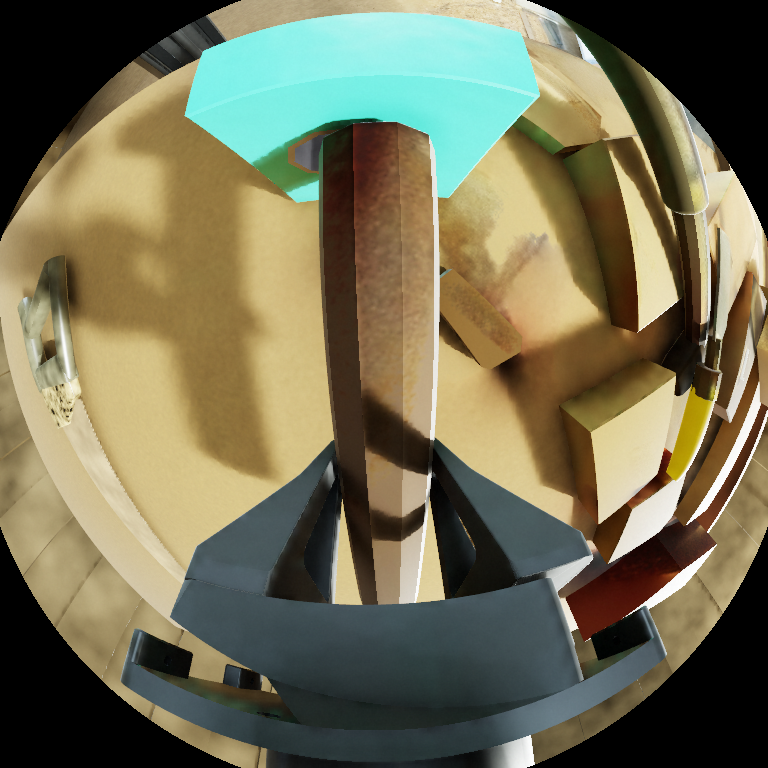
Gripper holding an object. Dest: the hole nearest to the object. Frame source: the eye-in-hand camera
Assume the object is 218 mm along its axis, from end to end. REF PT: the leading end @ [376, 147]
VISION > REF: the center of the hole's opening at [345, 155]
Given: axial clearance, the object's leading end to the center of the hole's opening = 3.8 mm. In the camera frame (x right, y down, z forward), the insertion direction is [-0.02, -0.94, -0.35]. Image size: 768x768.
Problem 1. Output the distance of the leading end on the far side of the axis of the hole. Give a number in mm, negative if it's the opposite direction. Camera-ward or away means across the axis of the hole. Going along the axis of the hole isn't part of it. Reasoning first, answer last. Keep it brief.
Leading end at [376, 147], hole at [345, 155]
Gap along the axis ≈ 3.8 mm
Pushed straight in, it lands at [376, 138]
Its miss has a component of 16.6 px nearer to the camera
Scale that way ≈ 1.25 px/mm
Offset = 16.6 / 1.25 = 13.3 mm
Final answer: -13.3
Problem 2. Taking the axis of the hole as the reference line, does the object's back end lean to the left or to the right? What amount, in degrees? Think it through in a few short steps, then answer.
Leading end at [376, 147]
50 mm back along its center line: [380, 299]
If it were straight, that would be at [379, 299]
The difference has a component of 0.9 px to the right
At about 3.3 px/mm, that's 0.9 / 3.3 = 0.3 mm
Its back end leans asin(0.3 / 50) = 0° that way
Final answer: 0°
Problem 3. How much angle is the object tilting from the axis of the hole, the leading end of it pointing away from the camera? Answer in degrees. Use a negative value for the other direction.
0
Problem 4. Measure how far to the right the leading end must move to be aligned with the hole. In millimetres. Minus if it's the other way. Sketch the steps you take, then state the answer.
Leading end at [376, 147], hole at [345, 155]
Gap along the axis ≈ 3.8 mm
Pushed straight in, it lands at [376, 138]
Its miss has a component of 31.4 px to the right
Scale that way ≈ 3.03 px/mm
Offset = 31.4 / 3.03 = 10.4 mm
Final answer: -10.4
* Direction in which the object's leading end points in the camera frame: [-0.02, -0.94, -0.34]
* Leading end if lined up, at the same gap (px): [345, 164]
